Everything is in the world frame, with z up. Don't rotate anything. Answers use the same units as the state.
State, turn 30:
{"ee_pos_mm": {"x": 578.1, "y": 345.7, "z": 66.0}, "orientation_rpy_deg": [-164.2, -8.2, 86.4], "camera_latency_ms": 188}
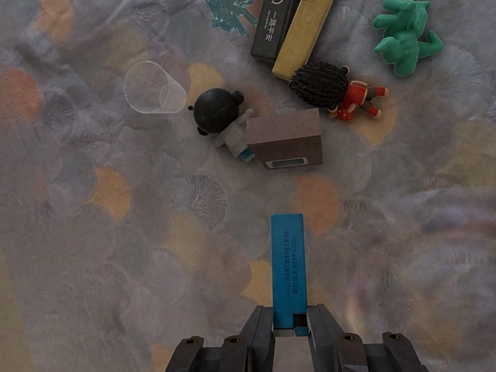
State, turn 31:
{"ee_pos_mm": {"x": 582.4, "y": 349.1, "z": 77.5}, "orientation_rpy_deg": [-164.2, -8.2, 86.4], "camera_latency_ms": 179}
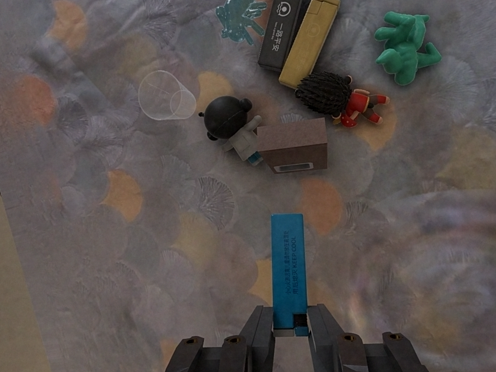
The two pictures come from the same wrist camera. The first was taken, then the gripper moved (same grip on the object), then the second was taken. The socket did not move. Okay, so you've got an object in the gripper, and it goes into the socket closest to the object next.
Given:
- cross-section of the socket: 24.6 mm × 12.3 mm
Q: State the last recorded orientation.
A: [-164.2, -8.2, 86.4]
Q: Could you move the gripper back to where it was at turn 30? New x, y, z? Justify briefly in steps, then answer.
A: Now at {"x": 582.4, "y": 349.1, "z": 77.5}
Move by {"x": -4.3, "y": -3.4, "z": -11.5}
x: 582.4 - 4.3 = 578.1
y: 349.1 - 3.4 = 345.7
z: 77.5 - 11.5 = 66.0
So: {"x": 578.1, "y": 345.7, "z": 66.0}
